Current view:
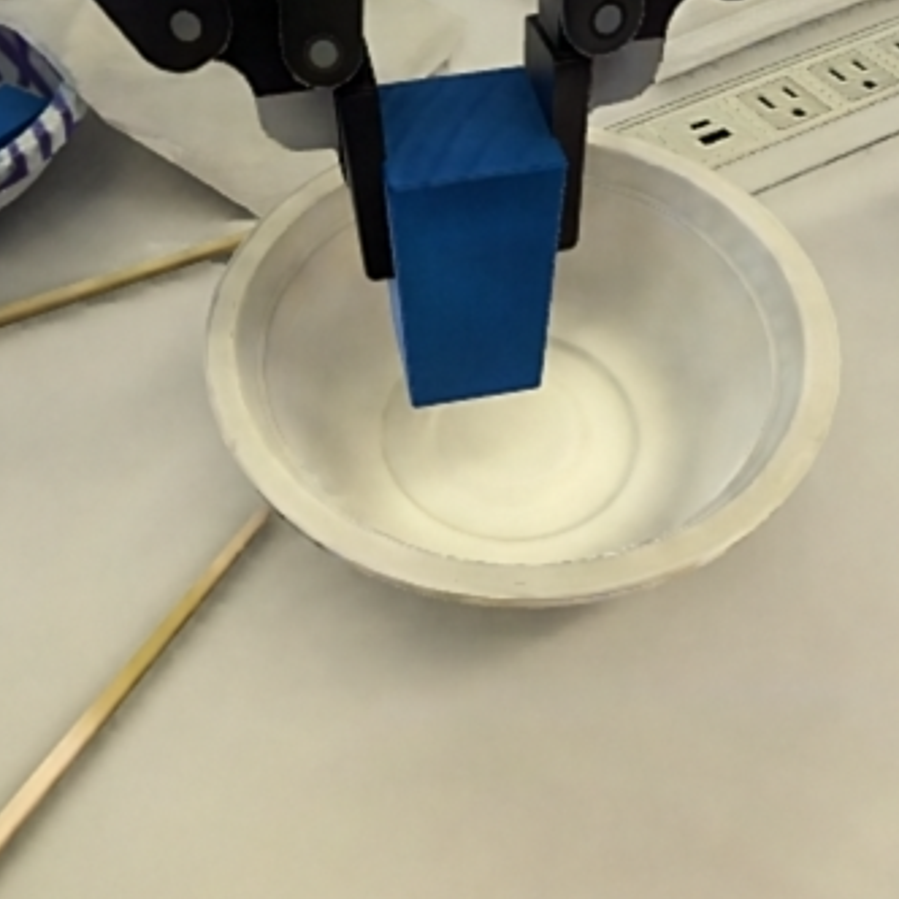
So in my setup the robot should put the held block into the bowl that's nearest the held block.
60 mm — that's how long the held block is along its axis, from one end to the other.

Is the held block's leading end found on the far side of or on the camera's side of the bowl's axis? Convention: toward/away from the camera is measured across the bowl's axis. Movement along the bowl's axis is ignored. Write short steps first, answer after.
Leading end at (464, 350), bowl at (515, 309)
Gap along the axis ≈ 7.0 mm
Pushed straight in, it lands at (464, 369)
Its miss has a component of 60.3 px towards the camera
Scale that way ≈ 3.11 px/mm
Offset = 60.3 / 3.11 = 19.4 mm
Answer: camera's side
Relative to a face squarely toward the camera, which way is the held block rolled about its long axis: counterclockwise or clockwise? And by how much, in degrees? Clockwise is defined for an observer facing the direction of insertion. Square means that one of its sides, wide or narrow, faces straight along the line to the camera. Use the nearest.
11° counterclockwise
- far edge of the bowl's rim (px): (515, 135)
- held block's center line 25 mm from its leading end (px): (463, 271)
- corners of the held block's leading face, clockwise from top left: (391, 313), (512, 294), (542, 389), (410, 411)
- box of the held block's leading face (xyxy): [391, 294, 542, 411]
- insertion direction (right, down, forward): [0.04, 0.56, 0.83]
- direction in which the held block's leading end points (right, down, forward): [0.03, 0.56, 0.83]
